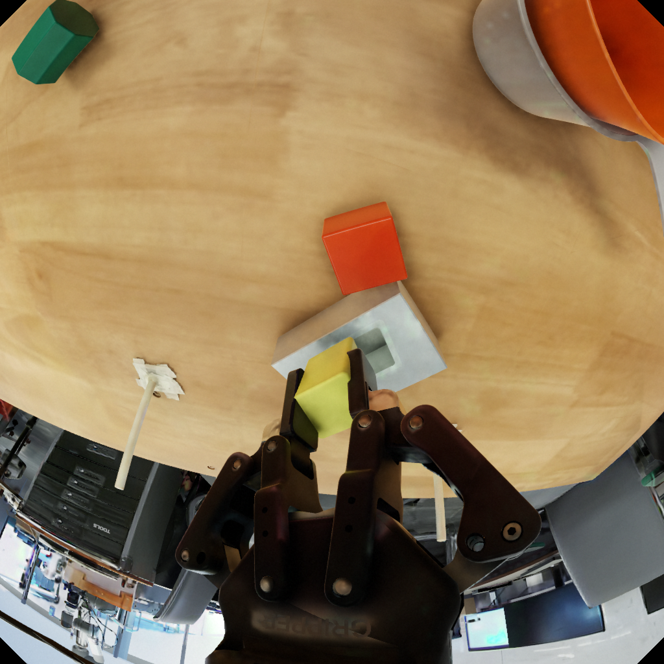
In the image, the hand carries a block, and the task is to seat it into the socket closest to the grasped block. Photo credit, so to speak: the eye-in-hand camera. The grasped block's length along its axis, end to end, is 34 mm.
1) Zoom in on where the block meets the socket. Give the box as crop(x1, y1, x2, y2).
crop(250, 270, 460, 480)
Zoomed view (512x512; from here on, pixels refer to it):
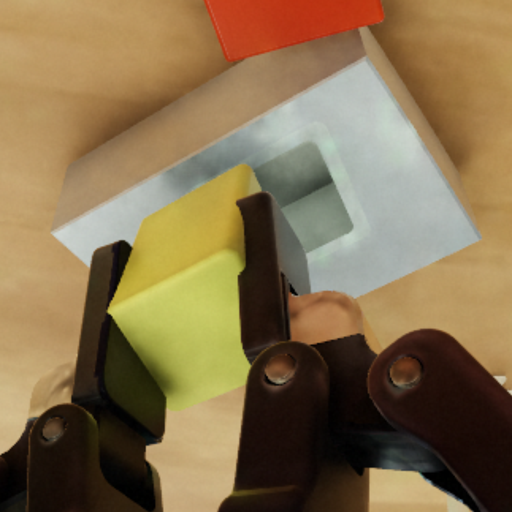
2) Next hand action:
Swing the block's back end 5° to the right and 12° further from the camera, pivoting on its leading end. Move the block 1.41 cm to the right and 0.16 cm further from the camera. Then guide it straight in.
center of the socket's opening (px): (280, 213)
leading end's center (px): (219, 241)
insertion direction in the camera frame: [0.03, -0.60, 0.80]
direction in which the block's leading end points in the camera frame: [0.13, -0.43, 0.89]
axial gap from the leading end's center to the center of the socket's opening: 1.06 cm
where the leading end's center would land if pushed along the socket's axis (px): (219, 210)
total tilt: 13°
